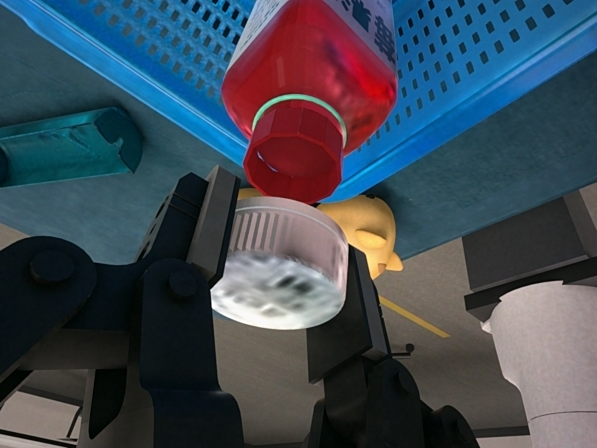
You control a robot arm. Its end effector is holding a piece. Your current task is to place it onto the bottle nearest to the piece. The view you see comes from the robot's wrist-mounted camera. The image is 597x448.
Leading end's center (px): [277, 245]
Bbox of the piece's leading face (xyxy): [207, 196, 347, 282]
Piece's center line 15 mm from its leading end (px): [268, 292]
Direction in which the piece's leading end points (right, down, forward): [0.11, -0.77, 0.63]
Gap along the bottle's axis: 33 mm
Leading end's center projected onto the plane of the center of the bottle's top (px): [292, 164]
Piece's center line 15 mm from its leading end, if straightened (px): [268, 292]

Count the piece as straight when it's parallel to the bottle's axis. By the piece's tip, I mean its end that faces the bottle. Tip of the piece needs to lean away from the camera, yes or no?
No

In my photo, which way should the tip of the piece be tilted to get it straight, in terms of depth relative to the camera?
Toward the camera

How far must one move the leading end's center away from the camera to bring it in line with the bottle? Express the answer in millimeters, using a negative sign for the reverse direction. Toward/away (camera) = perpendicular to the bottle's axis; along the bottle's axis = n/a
3

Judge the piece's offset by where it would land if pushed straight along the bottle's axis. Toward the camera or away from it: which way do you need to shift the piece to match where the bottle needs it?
Away
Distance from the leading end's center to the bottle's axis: 3 mm
